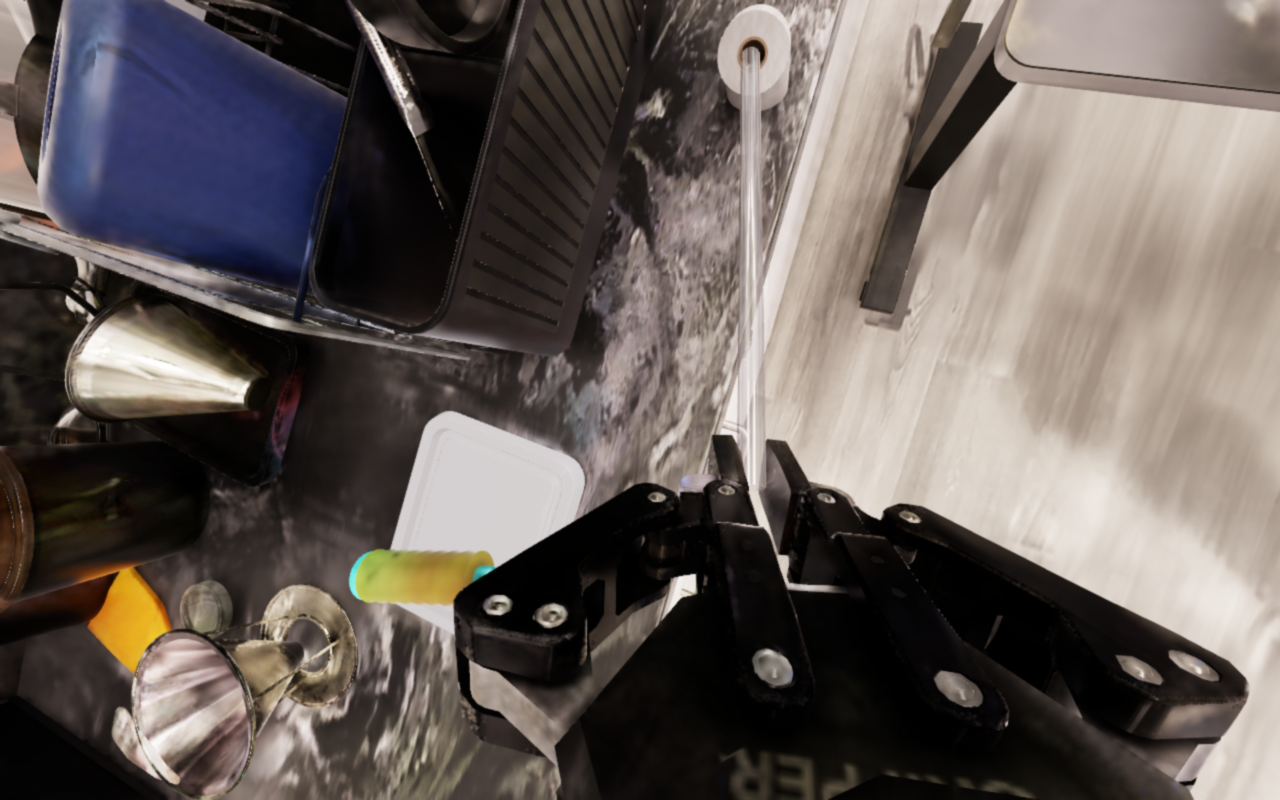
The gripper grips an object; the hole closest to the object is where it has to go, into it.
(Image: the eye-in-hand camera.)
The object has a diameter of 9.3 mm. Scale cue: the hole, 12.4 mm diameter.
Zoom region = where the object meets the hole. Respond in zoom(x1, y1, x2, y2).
zoom(690, 10, 790, 110)
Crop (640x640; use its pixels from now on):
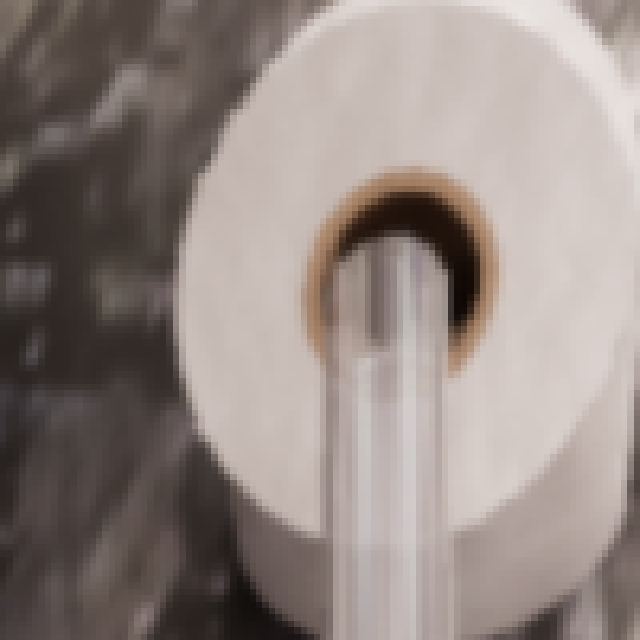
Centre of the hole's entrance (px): (399, 288)
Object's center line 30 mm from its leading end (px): (386, 558)
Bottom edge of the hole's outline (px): (386, 382)
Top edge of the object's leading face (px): (396, 234)
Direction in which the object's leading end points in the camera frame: [0.09, -0.92, 0.39]
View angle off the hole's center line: 10°
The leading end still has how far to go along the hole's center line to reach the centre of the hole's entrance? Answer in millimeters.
Unclear from nearly end-on: about 0 to 30 mm. A look from the side would settle it.
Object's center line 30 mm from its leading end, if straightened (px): (346, 381)
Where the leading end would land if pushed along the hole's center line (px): (393, 281)
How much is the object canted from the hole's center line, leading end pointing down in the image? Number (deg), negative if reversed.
-22
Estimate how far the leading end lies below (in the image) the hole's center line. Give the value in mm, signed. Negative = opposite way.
-0.4
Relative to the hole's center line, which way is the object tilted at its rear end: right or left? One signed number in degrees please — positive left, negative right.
-8
